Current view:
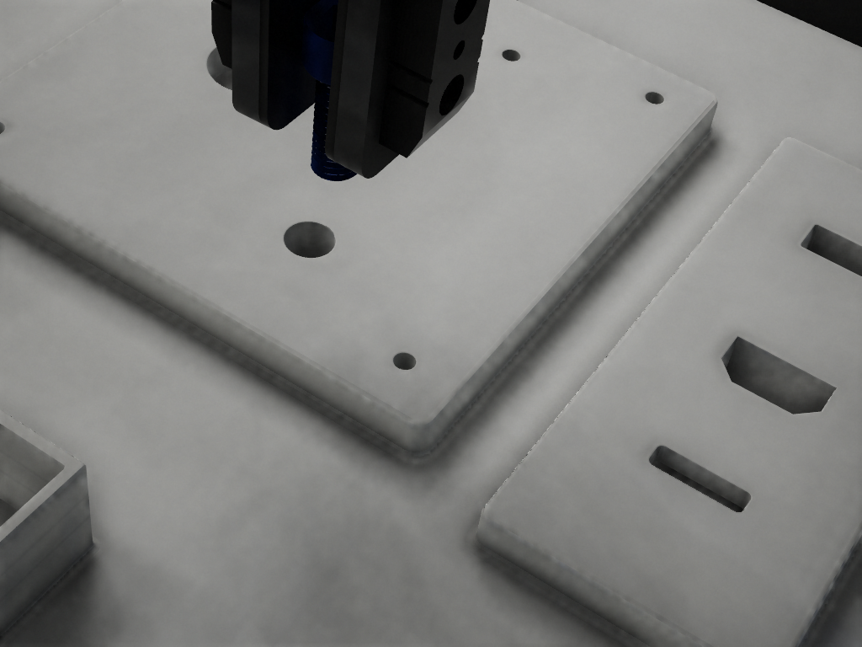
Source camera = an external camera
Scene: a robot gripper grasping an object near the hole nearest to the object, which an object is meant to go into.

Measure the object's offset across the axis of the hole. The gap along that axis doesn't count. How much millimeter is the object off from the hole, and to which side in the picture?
3.4 mm to the right

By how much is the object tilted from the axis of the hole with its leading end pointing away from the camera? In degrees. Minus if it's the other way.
0

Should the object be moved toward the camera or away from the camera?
away from the camera

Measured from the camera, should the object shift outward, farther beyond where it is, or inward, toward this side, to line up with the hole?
Outward

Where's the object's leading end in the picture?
(336, 165)

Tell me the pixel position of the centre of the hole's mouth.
(309, 239)

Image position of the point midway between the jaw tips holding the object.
(340, 80)

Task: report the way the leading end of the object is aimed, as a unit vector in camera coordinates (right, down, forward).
[-0.10, 0.69, 0.72]

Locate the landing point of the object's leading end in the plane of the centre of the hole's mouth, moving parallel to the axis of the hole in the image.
(326, 279)
